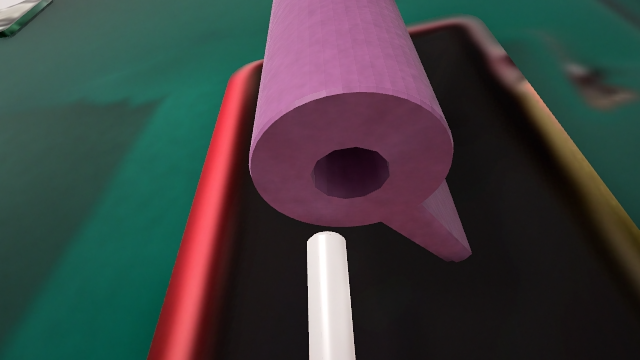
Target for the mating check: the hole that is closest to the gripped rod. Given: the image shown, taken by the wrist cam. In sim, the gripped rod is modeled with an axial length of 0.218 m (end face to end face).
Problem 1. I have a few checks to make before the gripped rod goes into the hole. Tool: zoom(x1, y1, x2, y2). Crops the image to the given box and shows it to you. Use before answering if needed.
zoom(240, 60, 520, 340)
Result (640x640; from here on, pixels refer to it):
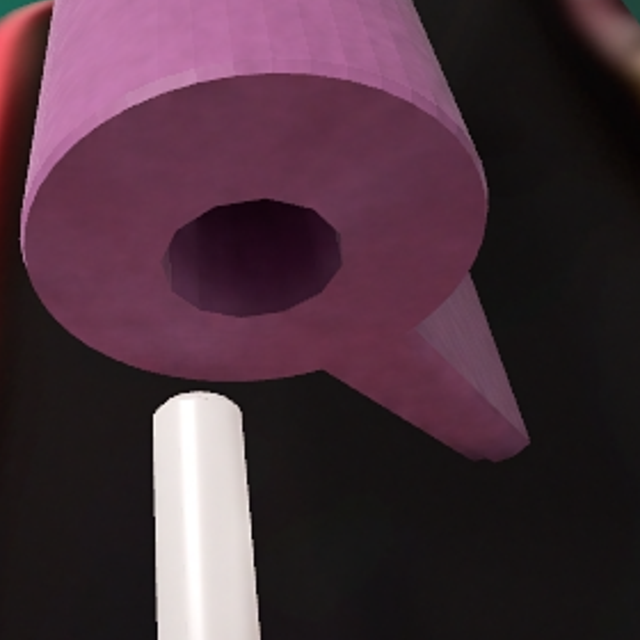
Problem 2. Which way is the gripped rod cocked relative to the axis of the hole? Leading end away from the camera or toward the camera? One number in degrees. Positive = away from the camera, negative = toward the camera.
-9
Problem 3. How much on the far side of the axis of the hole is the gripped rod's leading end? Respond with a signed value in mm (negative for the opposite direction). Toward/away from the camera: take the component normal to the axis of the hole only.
7
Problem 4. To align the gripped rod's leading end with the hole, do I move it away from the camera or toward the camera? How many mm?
7 mm toward
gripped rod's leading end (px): [196, 403]
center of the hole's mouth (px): [252, 263]
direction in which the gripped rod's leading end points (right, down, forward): [-0.04, -0.86, 0.50]
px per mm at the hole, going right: 20.8
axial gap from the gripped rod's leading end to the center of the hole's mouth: 3 mm
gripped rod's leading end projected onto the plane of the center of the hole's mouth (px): [194, 353]
